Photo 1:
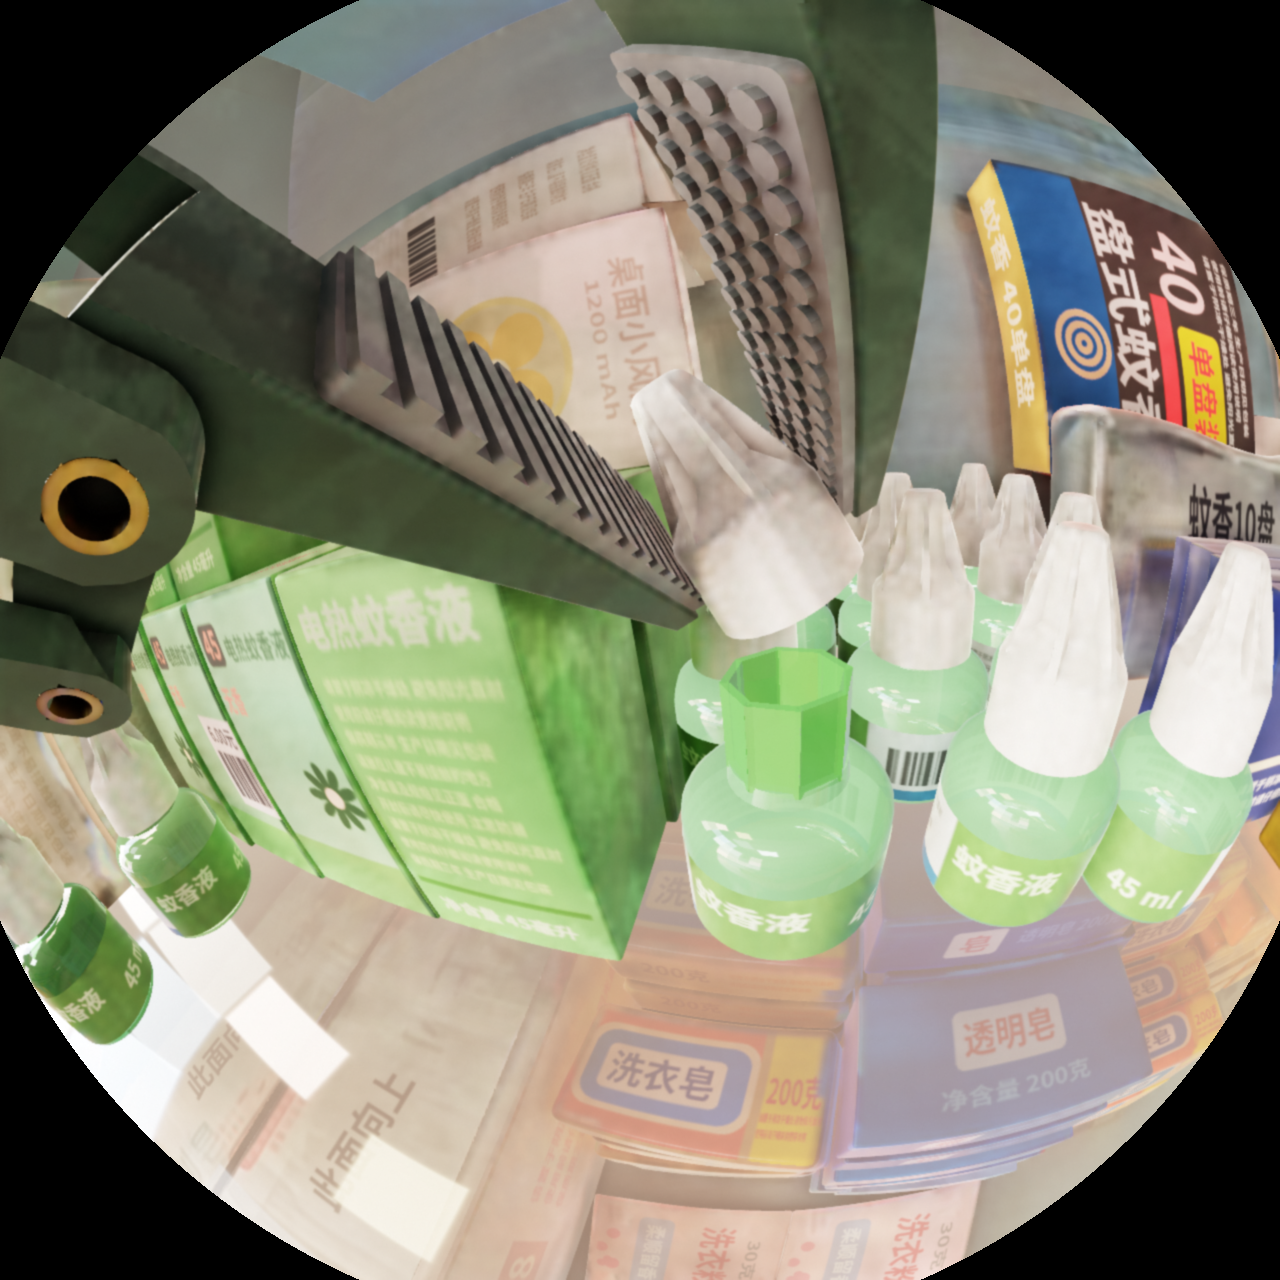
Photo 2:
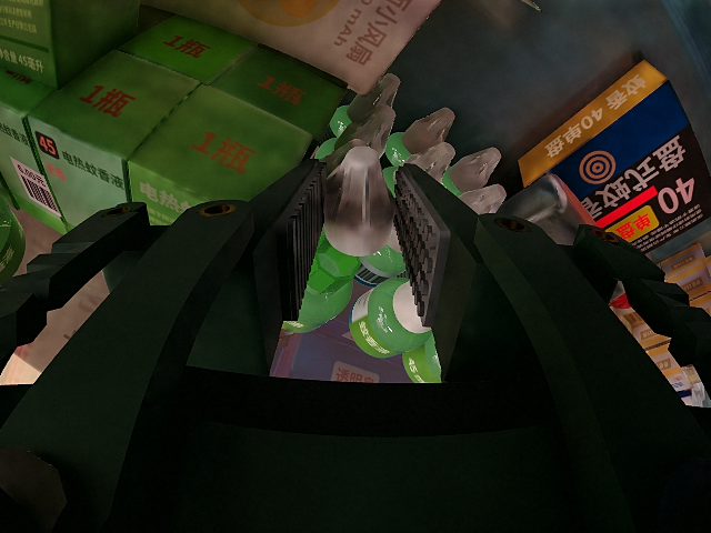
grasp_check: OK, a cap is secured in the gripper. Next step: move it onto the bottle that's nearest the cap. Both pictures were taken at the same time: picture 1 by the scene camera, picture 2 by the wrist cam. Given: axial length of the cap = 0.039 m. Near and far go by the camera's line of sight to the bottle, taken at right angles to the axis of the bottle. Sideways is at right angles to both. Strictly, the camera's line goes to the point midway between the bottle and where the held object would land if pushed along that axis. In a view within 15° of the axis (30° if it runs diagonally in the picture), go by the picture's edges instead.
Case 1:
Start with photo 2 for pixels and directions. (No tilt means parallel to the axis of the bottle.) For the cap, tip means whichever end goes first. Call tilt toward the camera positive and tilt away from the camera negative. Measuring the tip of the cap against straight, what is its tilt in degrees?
-16°
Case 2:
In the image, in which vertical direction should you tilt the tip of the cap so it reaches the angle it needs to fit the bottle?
Up
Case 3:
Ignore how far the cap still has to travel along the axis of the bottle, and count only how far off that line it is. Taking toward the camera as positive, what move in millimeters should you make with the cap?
9 mm
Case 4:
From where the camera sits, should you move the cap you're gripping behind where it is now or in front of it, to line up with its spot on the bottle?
In front
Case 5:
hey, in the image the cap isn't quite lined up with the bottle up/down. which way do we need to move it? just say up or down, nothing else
down
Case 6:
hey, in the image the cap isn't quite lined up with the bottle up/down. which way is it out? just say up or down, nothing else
up
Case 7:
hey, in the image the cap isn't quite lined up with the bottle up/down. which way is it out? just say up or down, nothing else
up
